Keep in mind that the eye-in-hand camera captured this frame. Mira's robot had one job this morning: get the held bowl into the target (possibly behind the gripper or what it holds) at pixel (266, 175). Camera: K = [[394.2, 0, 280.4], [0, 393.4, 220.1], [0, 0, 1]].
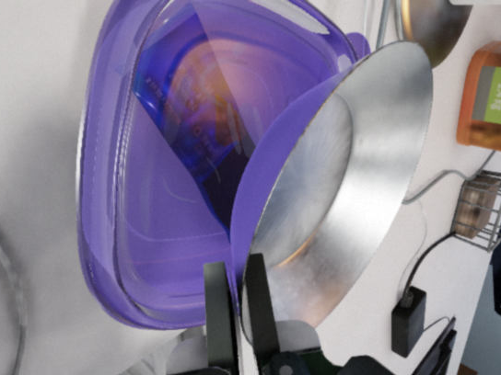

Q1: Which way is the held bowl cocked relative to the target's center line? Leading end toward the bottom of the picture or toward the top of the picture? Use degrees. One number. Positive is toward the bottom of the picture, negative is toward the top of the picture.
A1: -7

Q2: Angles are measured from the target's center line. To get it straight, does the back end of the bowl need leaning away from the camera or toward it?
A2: Toward the camera

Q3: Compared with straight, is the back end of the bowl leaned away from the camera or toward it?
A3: Away from the camera

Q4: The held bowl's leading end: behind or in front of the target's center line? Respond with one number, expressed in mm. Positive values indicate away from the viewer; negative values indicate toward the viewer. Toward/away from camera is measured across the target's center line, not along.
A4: -7.4

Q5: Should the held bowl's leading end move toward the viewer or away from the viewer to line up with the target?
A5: Away

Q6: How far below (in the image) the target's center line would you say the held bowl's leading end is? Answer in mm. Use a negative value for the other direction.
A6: -0.1

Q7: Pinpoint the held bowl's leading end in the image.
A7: x=298, y=185

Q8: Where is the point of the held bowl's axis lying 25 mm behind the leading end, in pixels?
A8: x=345, y=209

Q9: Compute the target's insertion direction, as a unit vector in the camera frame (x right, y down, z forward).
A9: [-0.74, -0.32, 0.59]

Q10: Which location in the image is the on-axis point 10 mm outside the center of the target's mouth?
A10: x=281, y=180

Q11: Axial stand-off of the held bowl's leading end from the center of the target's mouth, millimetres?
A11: 26.0 mm

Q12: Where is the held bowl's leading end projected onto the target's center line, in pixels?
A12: x=307, y=189

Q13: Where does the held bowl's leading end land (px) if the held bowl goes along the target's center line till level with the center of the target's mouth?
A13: x=257, y=171
